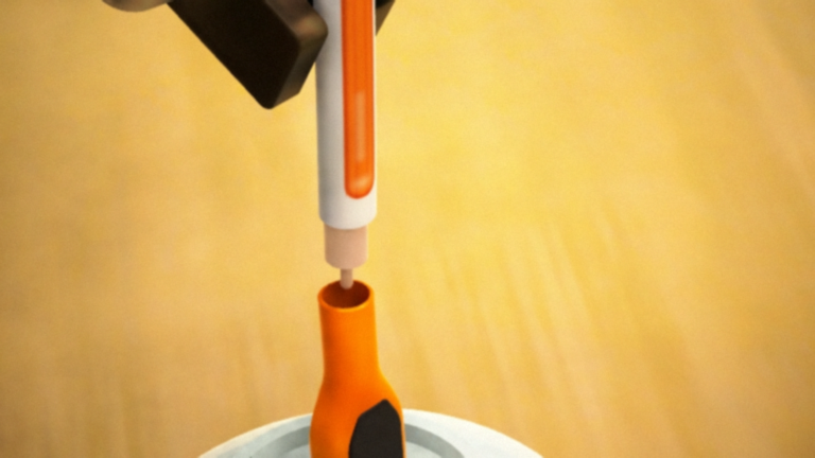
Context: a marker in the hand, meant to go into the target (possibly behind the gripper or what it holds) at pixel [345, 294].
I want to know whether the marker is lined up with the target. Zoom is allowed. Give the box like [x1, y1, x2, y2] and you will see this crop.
[240, 120, 480, 360]
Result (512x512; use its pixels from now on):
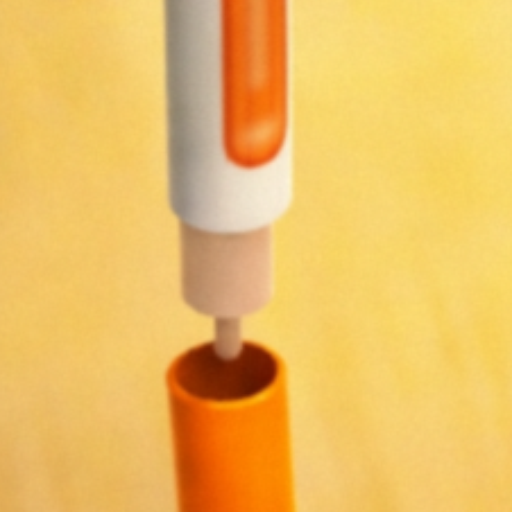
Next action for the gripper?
Tilt the marker's back end 2 degrees left and 3 degrees away from the camera, pivoting on its lower end. Then guide it straight in.
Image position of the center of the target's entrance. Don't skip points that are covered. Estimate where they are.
(226, 371)
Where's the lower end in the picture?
(228, 357)
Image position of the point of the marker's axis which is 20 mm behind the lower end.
(224, 169)
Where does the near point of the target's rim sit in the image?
(228, 401)
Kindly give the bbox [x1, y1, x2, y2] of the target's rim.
[174, 341, 277, 401]
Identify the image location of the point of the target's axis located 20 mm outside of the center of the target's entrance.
(211, 176)
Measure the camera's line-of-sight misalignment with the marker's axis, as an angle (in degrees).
52
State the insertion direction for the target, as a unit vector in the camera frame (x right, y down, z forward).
[0.05, 0.83, 0.56]
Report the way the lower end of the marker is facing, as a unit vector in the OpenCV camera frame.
[0.00, 0.80, 0.60]
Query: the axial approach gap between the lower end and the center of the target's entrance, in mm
1.4
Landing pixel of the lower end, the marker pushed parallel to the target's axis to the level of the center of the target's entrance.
(229, 370)
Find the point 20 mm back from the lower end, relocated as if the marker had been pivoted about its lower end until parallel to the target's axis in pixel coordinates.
(213, 162)
